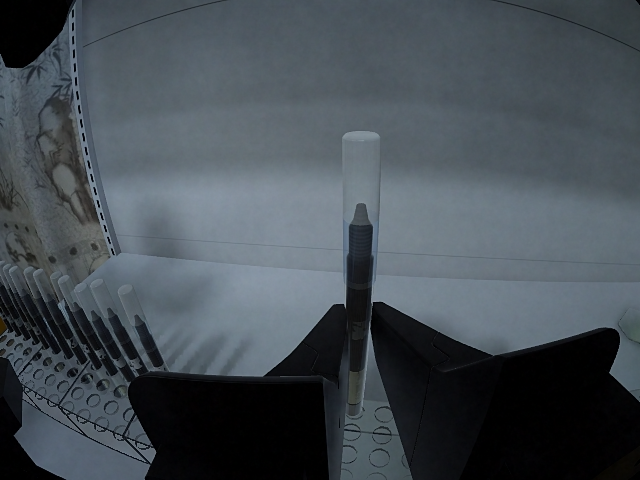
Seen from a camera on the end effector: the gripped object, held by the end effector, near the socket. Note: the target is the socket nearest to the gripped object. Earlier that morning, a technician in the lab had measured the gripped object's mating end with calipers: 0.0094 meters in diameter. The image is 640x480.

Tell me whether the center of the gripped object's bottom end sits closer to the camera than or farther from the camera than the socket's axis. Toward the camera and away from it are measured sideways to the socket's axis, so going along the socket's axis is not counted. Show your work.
Lower end at x=352, y=409, socket at x=350, y=431
Gap along the axis ≈ 34.2 mm
Pushed straight in, it lands at x=350, y=437
Its miss has a component of 5.8 px closer to the camera
Scale that way ≈ 1.42 px/mm
Offset = 5.8 / 1.42 = 4.1 mm
=> closer

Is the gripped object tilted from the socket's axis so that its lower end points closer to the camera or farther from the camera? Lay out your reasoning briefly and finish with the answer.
If it were straight, the gripped object would be seen about 31° from end-on
It's seen about 28° from end-on
Its top leans 31 - 28 = 3° closer to the camera, so its lower end points farther from the camera
=> farther
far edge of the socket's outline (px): x=351, y=423
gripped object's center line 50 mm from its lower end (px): x=356, y=350
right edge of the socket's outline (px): x=360, y=432
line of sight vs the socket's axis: 27°
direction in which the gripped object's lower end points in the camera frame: [0.05, 0.85, 0.52]
